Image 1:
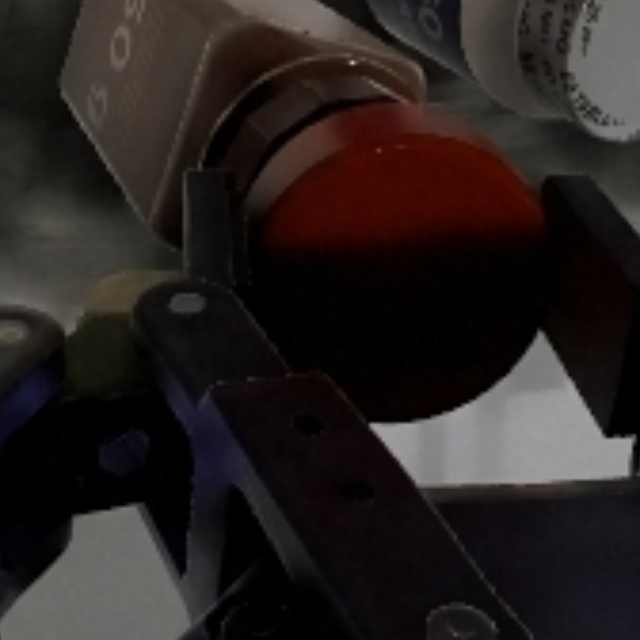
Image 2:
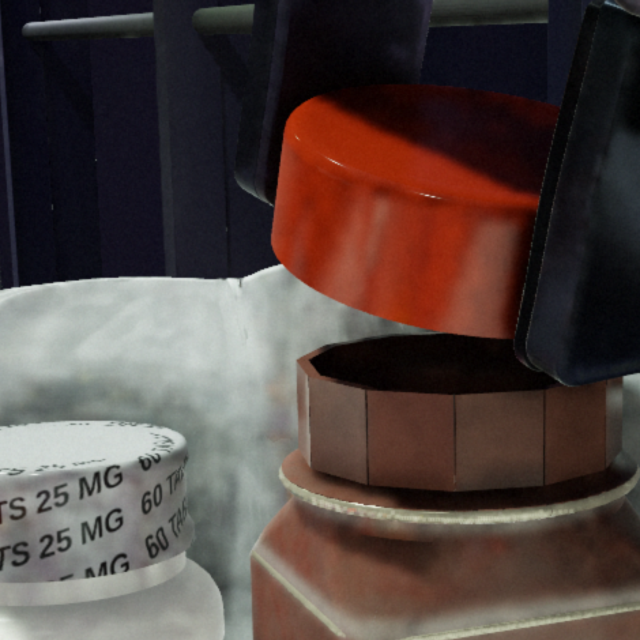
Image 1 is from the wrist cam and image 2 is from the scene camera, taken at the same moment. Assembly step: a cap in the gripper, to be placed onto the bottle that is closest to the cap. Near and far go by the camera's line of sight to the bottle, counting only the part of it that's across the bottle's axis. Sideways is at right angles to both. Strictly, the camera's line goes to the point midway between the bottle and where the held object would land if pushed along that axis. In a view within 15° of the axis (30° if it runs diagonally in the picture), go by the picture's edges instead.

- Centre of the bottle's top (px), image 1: (353, 213)
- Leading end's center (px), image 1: (385, 248)
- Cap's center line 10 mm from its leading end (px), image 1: (397, 276)
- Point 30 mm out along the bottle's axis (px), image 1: (446, 305)
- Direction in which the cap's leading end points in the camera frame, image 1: [0.00, -0.35, 0.94]
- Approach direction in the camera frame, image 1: [-0.29, -0.39, 0.88]
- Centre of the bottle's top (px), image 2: (459, 357)
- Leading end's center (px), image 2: (461, 260)
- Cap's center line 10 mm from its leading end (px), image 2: (474, 177)
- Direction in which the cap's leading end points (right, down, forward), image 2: [-0.14, 0.87, 0.47]
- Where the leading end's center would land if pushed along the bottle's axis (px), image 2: (462, 357)
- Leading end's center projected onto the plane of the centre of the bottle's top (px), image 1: (353, 216)

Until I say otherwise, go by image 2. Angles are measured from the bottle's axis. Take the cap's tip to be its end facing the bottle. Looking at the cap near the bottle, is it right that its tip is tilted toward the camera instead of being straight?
No

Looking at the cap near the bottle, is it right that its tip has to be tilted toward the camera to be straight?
Yes

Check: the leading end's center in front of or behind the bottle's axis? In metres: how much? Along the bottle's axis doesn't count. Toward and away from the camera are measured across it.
0.000 m

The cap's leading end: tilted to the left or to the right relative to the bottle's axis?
Left
